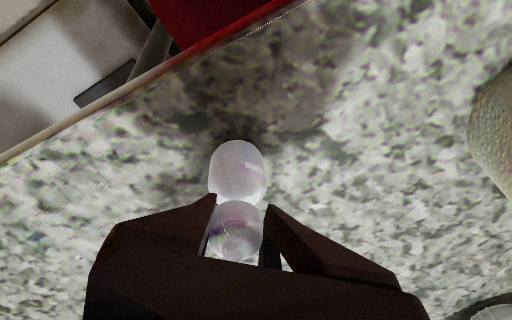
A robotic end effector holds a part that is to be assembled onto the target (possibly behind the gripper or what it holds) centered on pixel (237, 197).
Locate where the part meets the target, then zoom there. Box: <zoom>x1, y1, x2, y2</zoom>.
<zoom>160, 110, 340, 290</zoom>
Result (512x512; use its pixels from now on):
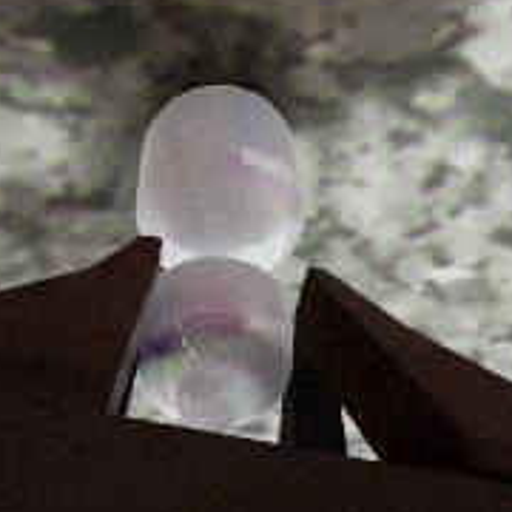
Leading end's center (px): (218, 311)
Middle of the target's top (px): (221, 249)
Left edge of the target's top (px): (170, 250)
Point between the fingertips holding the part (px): (225, 290)
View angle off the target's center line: 41°
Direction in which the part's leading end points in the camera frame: [0.02, -0.57, 0.82]
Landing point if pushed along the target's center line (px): (216, 215)

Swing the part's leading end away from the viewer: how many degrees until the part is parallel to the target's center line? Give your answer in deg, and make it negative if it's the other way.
-1

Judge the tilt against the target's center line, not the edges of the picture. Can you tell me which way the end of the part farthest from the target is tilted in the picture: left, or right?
Left

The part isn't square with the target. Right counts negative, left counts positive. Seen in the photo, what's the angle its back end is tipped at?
4°

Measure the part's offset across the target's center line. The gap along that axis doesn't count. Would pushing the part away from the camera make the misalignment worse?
No

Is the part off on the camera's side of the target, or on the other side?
the camera's side
